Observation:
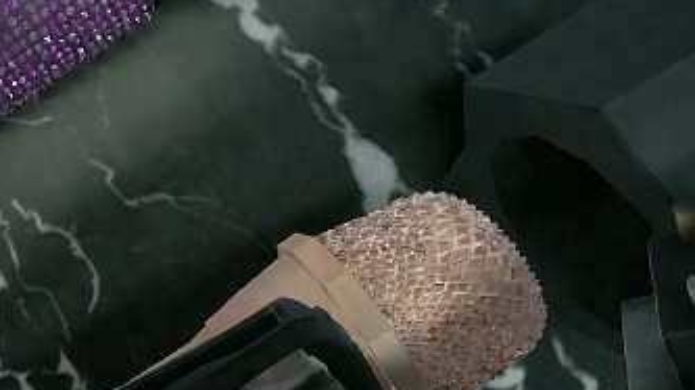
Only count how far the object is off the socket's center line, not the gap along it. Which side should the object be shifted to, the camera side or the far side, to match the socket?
The far side, 9.4 mm.
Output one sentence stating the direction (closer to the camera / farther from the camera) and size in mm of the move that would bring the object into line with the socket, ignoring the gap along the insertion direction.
Move it 9.4 mm farther from the camera.
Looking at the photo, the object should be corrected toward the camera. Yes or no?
No
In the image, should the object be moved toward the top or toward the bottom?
Bottom
